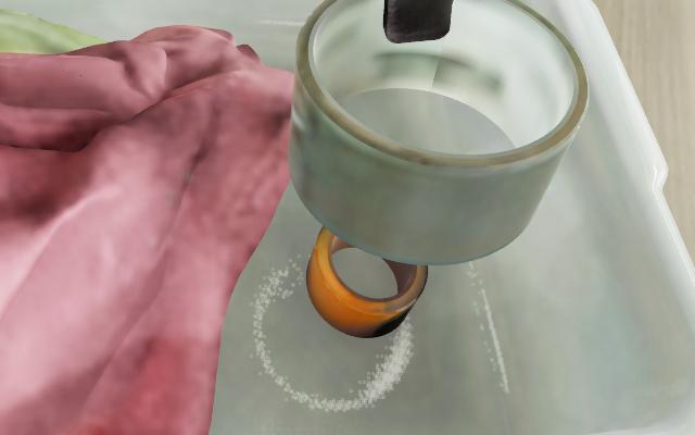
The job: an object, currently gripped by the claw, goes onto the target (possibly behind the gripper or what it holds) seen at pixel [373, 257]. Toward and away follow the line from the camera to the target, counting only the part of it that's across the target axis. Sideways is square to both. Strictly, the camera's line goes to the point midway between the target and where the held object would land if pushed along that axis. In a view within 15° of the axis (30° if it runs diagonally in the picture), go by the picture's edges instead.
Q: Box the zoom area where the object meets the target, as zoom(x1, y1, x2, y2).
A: zoom(210, 0, 580, 370)
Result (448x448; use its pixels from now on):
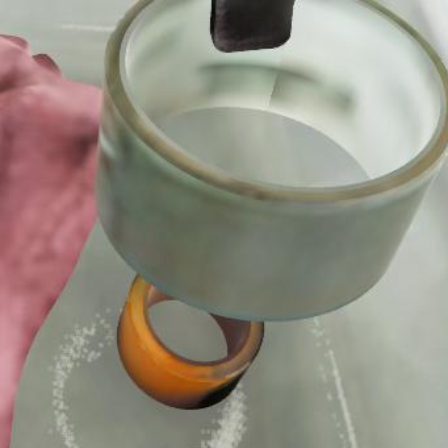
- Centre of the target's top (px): [198, 312]
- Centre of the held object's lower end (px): [248, 198]
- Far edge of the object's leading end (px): [295, 106]
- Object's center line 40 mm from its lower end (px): [279, 90]
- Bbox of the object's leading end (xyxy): [94, 96, 400, 323]
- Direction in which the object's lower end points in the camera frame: [-0.11, 0.61, 0.79]
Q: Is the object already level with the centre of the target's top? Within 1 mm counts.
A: No
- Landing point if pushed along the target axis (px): [208, 281]
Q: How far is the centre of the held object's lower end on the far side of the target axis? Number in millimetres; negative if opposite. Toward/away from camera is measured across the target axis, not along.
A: +12
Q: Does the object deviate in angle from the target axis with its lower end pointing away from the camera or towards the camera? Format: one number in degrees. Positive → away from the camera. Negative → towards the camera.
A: -3
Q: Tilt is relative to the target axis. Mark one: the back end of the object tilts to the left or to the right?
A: left
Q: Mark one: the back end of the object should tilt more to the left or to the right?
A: right
